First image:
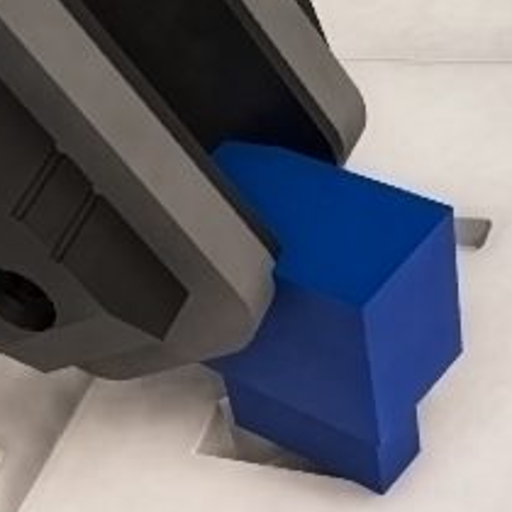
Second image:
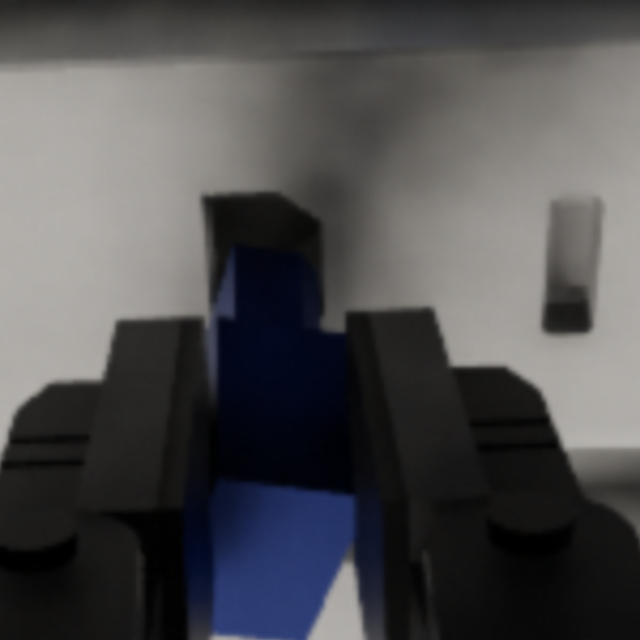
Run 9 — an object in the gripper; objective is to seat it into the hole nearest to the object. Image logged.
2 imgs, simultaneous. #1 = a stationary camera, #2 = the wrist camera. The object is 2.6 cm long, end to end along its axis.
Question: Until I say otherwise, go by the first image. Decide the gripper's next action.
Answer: Tilt the object's rear end 3.9° left and 2.3° farther from the camera, pivoting on its leading end. Move the object 2.6 mm left and 2.6 mm farther from the camera. Then slide it straight in.
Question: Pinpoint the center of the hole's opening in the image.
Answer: (301, 426)
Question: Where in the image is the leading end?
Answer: (331, 429)
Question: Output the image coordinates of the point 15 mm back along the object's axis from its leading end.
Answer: (311, 314)
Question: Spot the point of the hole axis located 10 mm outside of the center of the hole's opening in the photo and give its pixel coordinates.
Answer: (278, 352)
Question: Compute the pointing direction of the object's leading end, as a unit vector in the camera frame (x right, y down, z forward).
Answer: [0.24, 0.60, 0.76]
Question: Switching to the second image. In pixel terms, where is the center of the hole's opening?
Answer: (264, 272)
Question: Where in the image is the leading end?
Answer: (257, 311)
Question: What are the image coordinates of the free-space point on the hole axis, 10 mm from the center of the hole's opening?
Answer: (266, 355)
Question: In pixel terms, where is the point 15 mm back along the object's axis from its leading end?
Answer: (261, 450)
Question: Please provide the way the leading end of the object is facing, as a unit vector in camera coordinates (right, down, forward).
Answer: [-0.02, -0.67, 0.74]
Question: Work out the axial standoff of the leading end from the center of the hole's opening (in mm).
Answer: 1.2
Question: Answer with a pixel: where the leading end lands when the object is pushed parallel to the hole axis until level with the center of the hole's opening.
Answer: (257, 301)
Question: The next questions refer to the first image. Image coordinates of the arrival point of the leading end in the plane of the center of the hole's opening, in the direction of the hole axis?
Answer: (334, 438)
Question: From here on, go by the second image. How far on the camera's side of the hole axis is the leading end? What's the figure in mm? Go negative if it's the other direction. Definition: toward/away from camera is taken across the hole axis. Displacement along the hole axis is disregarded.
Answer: -3.6
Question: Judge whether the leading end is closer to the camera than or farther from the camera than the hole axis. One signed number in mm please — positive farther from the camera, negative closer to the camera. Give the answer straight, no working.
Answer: 3.6
